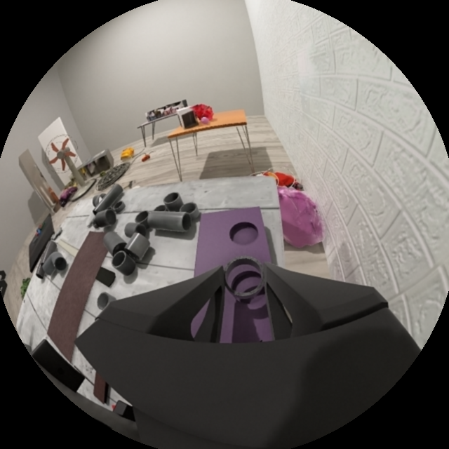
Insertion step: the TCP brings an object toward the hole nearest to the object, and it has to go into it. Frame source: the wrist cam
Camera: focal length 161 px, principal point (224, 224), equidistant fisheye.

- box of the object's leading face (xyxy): [225, 262, 264, 298]
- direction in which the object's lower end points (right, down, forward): [0.16, 0.59, 0.79]
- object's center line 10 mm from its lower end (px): (243, 275)
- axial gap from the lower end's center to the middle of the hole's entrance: 14.7 mm
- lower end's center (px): (244, 279)
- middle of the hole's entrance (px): (248, 286)
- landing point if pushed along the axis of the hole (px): (245, 286)

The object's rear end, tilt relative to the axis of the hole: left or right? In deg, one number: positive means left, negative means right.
0

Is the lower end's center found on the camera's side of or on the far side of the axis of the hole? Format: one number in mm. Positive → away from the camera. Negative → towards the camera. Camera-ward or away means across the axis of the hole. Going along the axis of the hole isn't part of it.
0.3
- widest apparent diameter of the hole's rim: 36 px
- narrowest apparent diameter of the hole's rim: 33 px
